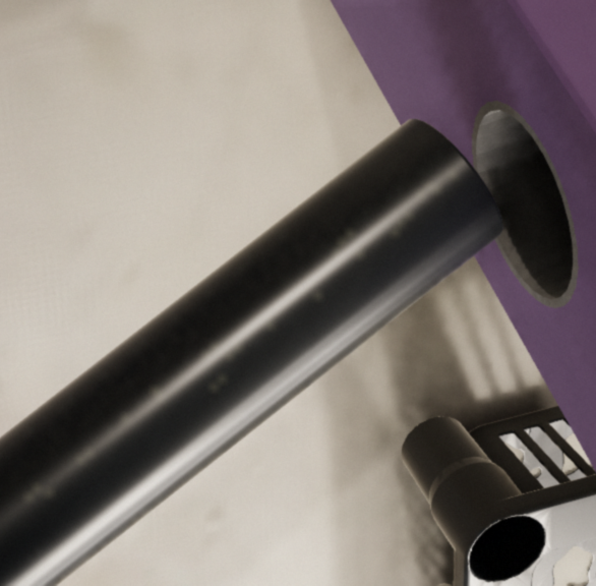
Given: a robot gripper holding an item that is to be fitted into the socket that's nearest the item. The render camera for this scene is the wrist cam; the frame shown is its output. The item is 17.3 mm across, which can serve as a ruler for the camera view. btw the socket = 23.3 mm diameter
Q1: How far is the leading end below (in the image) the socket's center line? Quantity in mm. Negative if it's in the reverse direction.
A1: -6

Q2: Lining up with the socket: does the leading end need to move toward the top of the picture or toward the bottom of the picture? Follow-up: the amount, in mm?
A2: Down, 6 mm

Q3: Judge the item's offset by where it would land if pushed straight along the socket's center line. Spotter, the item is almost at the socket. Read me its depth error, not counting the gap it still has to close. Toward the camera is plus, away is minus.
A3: -1 mm

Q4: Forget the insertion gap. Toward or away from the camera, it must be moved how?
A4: Toward the camera

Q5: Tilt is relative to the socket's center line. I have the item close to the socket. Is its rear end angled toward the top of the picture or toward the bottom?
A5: Bottom

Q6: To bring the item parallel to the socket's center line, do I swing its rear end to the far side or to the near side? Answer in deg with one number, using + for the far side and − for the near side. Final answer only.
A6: -3

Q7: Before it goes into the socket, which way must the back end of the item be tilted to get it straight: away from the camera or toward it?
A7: The back end must be tilted 3° toward the camera.
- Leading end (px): (454, 177)
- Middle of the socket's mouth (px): (521, 205)
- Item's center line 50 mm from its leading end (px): (119, 440)
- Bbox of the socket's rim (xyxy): [476, 110, 572, 298]
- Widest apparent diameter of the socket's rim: 197 px
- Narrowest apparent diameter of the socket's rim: 74 px
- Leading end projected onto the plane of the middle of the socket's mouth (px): (503, 160)
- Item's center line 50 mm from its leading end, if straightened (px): (50, 314)
